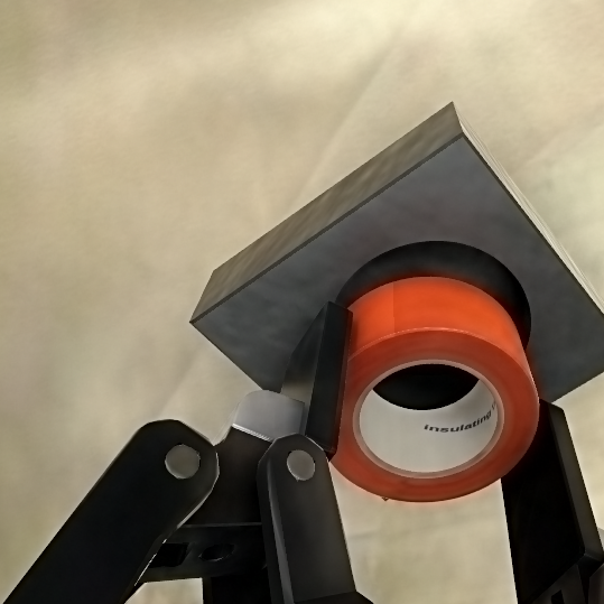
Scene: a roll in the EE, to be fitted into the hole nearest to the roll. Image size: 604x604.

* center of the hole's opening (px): (431, 329)
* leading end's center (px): (423, 361)
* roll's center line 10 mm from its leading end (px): (426, 390)
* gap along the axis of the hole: 3.9 mm
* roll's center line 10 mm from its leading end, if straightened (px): (426, 390)
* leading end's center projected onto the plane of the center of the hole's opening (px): (422, 350)
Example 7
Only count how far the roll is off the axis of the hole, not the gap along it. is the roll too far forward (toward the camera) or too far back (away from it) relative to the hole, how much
too far back, 6.6 mm
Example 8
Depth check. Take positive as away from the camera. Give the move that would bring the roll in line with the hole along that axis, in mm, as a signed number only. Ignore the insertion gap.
-6.6
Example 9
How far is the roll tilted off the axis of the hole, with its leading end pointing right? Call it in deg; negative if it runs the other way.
-1
